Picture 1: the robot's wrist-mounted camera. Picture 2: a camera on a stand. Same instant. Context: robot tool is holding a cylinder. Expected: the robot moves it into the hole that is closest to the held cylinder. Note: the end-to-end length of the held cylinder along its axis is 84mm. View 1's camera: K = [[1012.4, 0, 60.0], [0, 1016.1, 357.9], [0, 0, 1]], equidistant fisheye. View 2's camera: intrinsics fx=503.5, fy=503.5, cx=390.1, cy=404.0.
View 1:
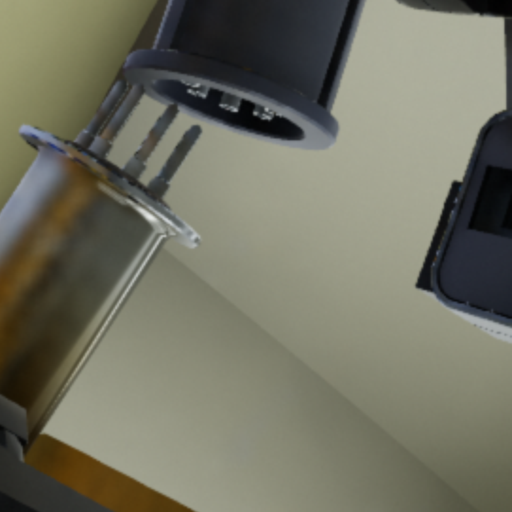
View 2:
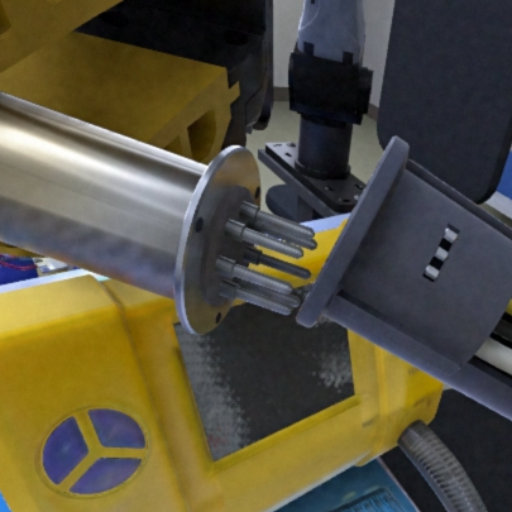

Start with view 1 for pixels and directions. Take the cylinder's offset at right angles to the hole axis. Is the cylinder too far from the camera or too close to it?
Too far from the camera, by 2.3 mm.

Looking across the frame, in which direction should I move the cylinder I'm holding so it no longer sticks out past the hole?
To the right.

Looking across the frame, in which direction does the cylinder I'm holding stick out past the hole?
To the left.

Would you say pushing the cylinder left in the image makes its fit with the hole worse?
Yes

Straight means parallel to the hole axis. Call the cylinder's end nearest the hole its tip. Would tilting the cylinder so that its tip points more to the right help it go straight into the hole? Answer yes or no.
no

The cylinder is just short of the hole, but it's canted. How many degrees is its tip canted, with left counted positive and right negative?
-14°
